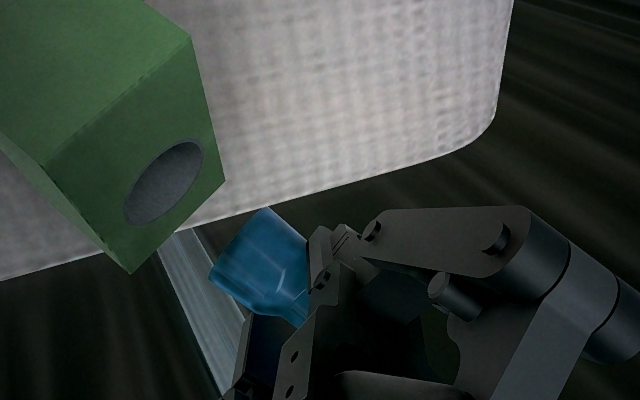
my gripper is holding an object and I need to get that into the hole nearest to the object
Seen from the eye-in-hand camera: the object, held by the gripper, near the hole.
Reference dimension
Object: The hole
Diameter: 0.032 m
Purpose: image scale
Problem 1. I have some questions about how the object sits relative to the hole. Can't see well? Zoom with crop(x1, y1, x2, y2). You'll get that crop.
crop(80, 90, 350, 360)
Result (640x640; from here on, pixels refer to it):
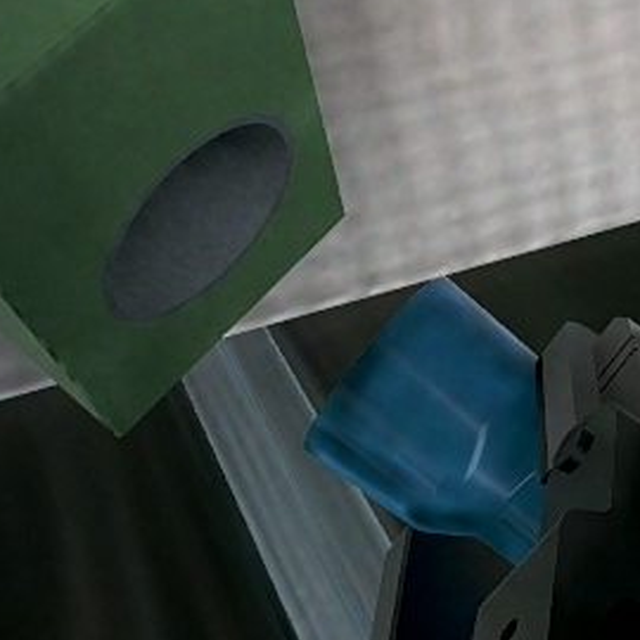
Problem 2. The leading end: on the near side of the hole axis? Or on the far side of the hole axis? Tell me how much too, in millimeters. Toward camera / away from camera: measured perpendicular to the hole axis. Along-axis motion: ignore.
far side, 0.1 mm
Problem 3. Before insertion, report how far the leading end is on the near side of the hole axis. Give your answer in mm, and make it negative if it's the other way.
-0.1
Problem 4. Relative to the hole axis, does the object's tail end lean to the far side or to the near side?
far side
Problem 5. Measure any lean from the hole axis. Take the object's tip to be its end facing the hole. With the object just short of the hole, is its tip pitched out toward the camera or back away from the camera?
Out toward the camera
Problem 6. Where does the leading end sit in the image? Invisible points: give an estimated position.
(374, 361)
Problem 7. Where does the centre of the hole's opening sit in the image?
(203, 220)
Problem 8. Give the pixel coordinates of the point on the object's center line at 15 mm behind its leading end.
(464, 432)
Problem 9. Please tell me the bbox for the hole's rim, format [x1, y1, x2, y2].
[111, 123, 287, 314]
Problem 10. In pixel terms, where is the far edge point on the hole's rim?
(242, 252)
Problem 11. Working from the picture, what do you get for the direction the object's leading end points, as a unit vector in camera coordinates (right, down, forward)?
[-0.79, -0.61, 0.07]
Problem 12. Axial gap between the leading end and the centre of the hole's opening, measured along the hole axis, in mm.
31.7 mm
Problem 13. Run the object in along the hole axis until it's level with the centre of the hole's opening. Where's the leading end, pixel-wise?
(203, 221)
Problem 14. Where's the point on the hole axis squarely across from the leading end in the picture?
(375, 360)
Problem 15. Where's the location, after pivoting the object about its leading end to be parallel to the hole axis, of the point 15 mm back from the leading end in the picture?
(461, 431)
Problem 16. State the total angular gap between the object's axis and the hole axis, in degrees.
10 deg
